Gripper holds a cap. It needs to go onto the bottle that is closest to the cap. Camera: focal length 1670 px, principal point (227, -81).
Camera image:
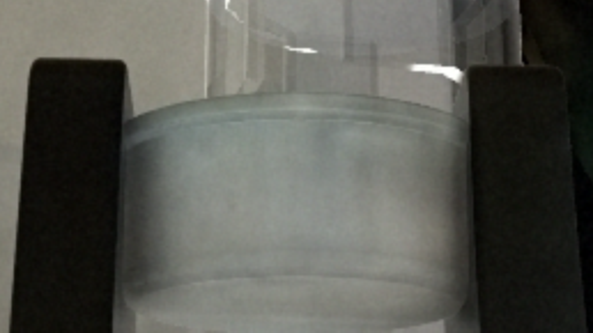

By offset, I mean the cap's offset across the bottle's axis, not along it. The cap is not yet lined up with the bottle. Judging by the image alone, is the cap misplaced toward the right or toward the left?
Toward the left
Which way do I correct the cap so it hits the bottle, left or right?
right
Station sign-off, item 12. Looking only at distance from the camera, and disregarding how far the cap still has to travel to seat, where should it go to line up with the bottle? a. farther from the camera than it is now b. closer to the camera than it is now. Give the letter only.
a
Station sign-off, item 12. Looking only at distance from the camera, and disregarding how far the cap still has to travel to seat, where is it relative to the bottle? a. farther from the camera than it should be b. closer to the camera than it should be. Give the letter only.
b
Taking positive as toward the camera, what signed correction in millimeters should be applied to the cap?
-1.9 mm
